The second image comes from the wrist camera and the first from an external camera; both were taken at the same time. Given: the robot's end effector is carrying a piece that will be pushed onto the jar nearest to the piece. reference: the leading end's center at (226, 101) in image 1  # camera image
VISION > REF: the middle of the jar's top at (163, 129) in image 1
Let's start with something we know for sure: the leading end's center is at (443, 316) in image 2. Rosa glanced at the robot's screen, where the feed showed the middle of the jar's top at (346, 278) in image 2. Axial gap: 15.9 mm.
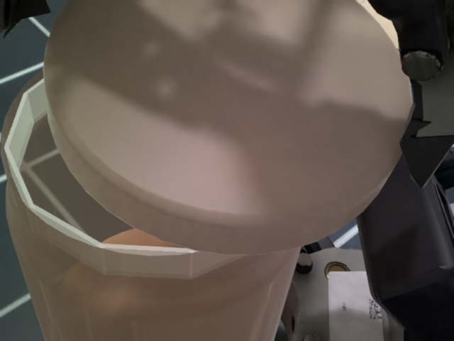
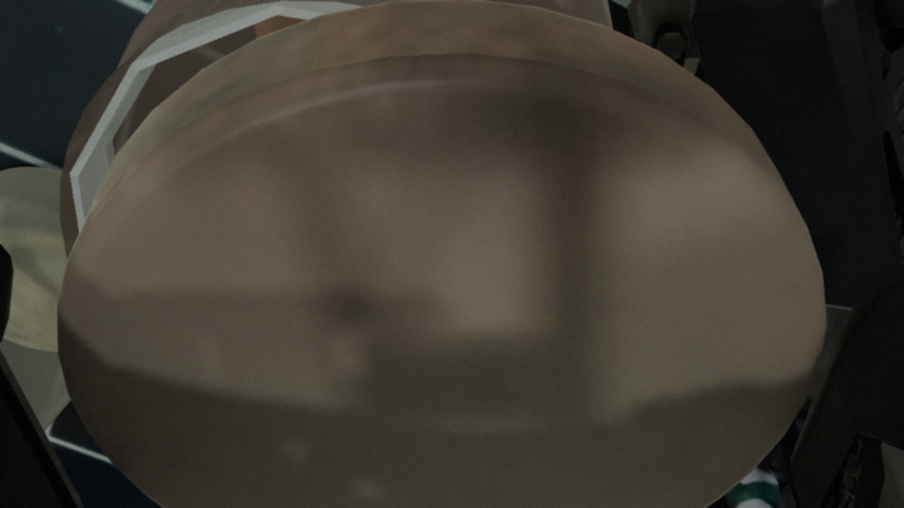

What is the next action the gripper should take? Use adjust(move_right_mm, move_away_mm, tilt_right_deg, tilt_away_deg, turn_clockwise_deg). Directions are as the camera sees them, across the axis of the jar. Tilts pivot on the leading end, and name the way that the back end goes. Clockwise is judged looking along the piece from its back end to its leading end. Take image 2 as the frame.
adjust(-17.3, 9.8, -8, -4, 0)

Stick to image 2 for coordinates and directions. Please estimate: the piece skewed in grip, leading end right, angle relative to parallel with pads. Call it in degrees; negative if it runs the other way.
0
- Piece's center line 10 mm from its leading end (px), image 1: (231, 79)
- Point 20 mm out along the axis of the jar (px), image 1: (163, 82)
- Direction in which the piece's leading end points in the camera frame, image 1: [-0.15, 0.55, 0.82]
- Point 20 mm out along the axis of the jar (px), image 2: (322, 354)
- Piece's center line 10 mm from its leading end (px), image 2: (445, 364)
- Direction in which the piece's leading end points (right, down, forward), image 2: [-0.03, -0.65, 0.76]
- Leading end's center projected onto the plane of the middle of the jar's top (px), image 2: (452, 258)
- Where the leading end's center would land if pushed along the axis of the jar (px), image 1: (222, 137)
